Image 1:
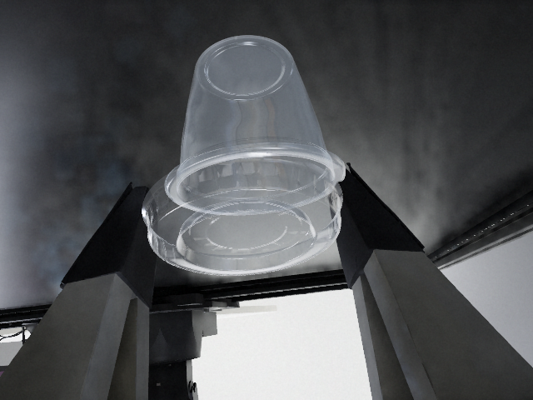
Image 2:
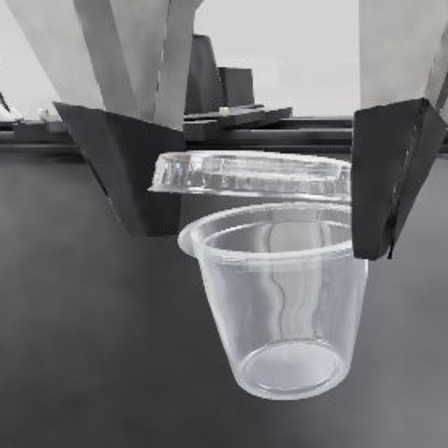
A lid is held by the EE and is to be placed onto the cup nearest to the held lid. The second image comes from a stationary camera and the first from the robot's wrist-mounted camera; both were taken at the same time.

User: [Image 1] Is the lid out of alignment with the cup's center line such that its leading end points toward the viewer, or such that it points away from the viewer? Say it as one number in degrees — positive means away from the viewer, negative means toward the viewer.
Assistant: 13

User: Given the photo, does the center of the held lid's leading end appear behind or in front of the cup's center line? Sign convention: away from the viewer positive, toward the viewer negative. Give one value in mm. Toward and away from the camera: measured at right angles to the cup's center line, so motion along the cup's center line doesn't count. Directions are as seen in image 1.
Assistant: 0

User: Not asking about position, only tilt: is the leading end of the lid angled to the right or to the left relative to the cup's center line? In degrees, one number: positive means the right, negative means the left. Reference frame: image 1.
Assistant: 0

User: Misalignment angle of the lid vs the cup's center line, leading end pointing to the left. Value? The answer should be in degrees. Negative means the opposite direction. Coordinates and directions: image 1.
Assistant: 0
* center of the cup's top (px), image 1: (256, 190)
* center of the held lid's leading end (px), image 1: (244, 214)
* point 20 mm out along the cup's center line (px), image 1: (264, 272)
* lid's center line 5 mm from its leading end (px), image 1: (246, 233)
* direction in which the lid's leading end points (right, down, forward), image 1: [-0.10, -0.84, 0.53]
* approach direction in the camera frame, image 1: [-0.10, -0.94, 0.32]
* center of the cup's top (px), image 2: (283, 224)
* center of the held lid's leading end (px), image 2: (266, 196)
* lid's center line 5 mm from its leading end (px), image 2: (267, 173)
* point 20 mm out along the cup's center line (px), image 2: (277, 129)
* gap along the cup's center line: 6 mm
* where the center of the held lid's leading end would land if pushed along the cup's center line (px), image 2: (268, 223)
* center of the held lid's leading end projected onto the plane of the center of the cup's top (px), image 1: (242, 191)
